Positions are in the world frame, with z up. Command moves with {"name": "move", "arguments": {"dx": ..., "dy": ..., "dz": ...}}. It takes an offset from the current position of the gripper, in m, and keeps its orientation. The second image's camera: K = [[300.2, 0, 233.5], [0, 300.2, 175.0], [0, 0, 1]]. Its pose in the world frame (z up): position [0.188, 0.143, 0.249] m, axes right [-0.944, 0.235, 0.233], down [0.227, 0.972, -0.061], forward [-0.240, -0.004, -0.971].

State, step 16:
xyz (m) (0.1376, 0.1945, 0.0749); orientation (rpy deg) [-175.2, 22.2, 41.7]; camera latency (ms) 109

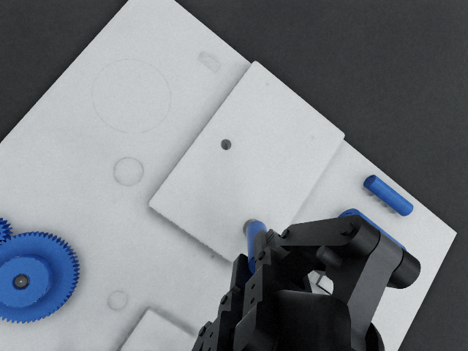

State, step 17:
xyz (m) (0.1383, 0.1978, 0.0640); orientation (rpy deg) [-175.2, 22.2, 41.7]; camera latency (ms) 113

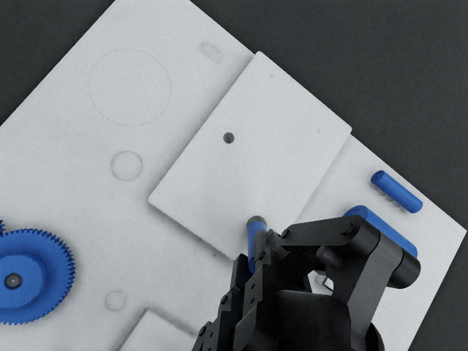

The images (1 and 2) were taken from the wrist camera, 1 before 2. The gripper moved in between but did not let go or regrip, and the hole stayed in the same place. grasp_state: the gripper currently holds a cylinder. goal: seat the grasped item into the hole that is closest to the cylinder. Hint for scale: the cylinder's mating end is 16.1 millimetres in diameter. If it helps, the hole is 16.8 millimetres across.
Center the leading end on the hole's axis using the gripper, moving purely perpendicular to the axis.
{"name": "move", "arguments": {"dx": -0.0022, "dy": -0.0019, "dz": 0.0000}}
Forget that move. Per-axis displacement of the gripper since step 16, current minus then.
(0.0007, 0.0033, -0.0109)
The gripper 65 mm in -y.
{"name": "move", "arguments": {"dx": 0.0000, "dy": -0.0650, "dz": 0.0000}}
